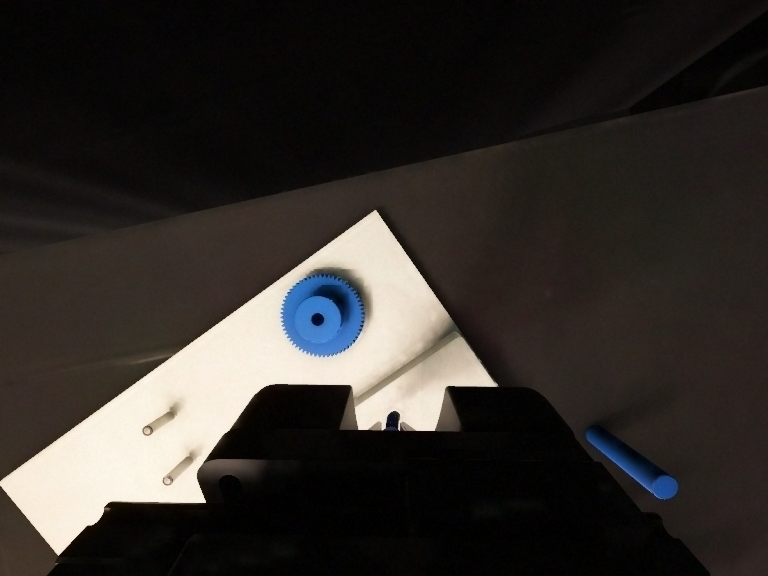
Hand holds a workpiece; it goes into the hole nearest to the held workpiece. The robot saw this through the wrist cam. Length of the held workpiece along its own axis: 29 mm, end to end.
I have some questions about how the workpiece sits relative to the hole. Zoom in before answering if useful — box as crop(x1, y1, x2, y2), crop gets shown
crop(340, 370, 440, 470)
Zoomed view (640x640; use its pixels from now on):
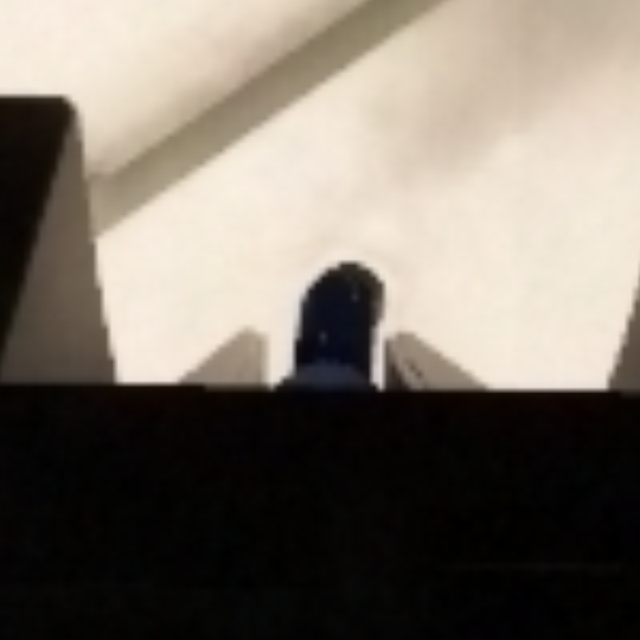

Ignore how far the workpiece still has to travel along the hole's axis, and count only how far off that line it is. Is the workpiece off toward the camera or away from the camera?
toward the camera

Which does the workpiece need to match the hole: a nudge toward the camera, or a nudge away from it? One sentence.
It needs a nudge away from the camera.

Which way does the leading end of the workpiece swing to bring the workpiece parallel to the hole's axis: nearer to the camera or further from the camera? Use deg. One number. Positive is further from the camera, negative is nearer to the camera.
-3.7

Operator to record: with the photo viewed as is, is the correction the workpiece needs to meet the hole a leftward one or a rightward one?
Rightward

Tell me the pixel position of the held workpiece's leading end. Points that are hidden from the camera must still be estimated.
(337, 308)

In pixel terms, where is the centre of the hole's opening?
(348, 301)

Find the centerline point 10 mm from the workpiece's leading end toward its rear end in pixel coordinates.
(333, 363)

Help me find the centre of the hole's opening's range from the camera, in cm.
20.0 cm

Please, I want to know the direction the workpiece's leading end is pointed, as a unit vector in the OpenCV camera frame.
[0.08, 0.00, 1.00]

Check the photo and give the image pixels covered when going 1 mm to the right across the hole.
8.6

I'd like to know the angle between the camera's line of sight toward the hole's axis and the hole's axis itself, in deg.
32.0 degrees

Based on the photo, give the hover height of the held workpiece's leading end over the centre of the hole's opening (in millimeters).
13.7 mm

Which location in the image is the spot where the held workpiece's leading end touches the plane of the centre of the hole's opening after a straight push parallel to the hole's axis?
(334, 236)

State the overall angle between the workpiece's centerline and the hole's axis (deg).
5.3 degrees
